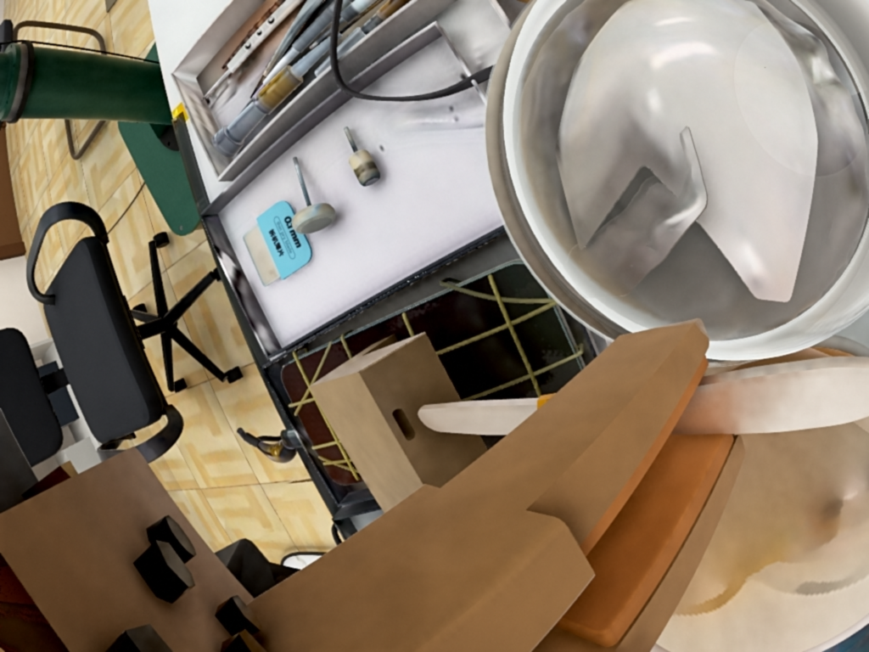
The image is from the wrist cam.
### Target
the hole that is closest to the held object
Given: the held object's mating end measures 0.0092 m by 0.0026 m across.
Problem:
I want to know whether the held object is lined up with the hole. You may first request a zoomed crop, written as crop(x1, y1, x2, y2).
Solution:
crop(370, 380, 500, 510)
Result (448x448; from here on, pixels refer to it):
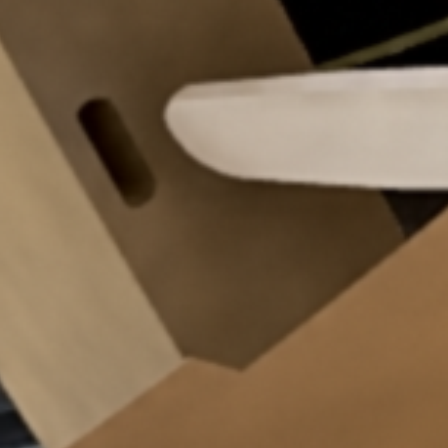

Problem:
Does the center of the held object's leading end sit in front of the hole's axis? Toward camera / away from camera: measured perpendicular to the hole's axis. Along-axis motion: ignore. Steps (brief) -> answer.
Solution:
Leading end at (185, 130), hole at (117, 151)
Gap along the axis ≈ 5.7 mm
Pushed straight in, it lands at (151, 132)
Its miss has a component of 34.3 px away from the viewer
Scale that way ≈ 10.52 px/mm
Offset = 34.3 / 10.52 = 3.3 mm
Answer: No

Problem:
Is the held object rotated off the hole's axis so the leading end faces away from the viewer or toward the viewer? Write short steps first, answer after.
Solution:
If it were straight, the held object would be seen about 30° from end-on
It's seen about 27° from end-on
Its rear end leans 30 - 27 = 3° toward the viewer, so its leading end points away from the viewer
Answer: Away

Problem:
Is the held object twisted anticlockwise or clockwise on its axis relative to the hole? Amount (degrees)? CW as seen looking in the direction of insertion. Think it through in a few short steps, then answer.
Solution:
Across its leading end, its midline runs from (163, 103) to (206, 156)
Matched to the hole, that would run from (168, 100) to (201, 160)
So it's rolled about 9° anticlockwise
Answer: 9 degrees anticlockwise
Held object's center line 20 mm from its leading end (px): (315, 128)
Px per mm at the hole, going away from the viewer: 10.7
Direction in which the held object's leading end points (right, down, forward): [-0.47, 0.19, 0.86]
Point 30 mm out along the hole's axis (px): (325, 146)
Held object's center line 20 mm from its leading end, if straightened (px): (327, 123)
